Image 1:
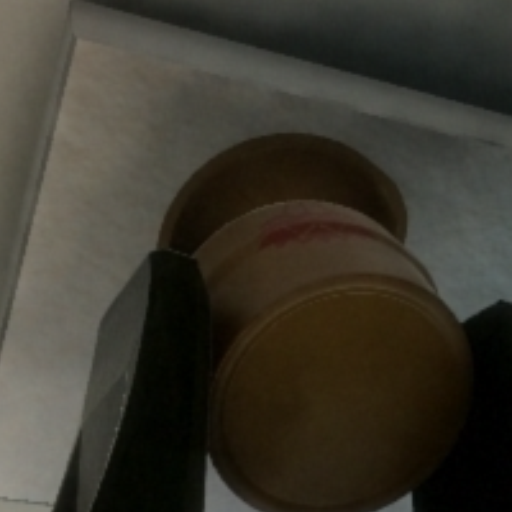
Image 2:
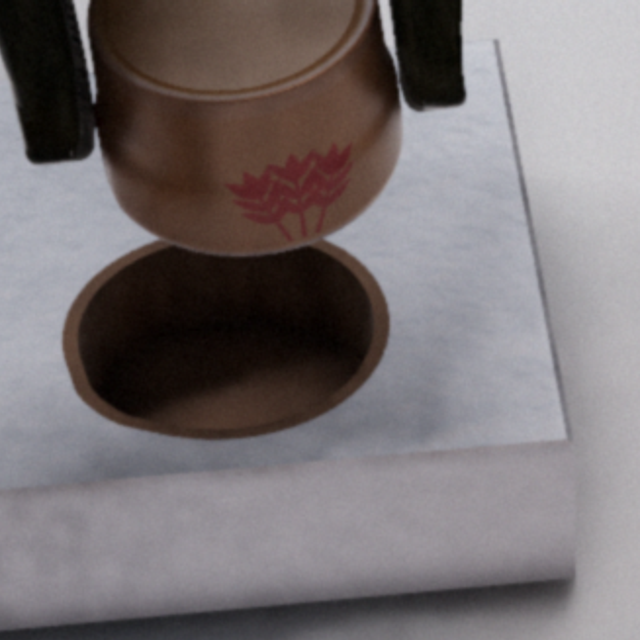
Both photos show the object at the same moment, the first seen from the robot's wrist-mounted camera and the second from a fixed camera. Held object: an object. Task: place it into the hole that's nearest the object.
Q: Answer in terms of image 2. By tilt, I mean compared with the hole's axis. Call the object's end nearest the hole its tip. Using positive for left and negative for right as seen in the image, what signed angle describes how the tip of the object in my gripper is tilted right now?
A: -3°
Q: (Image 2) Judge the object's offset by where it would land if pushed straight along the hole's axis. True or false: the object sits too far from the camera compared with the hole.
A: False
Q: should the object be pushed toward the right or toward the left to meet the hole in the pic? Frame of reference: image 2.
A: toward the left
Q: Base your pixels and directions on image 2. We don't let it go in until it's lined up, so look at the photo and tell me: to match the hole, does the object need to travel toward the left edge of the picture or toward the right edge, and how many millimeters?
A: Toward the left edge, 5 mm
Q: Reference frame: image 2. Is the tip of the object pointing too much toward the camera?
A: No
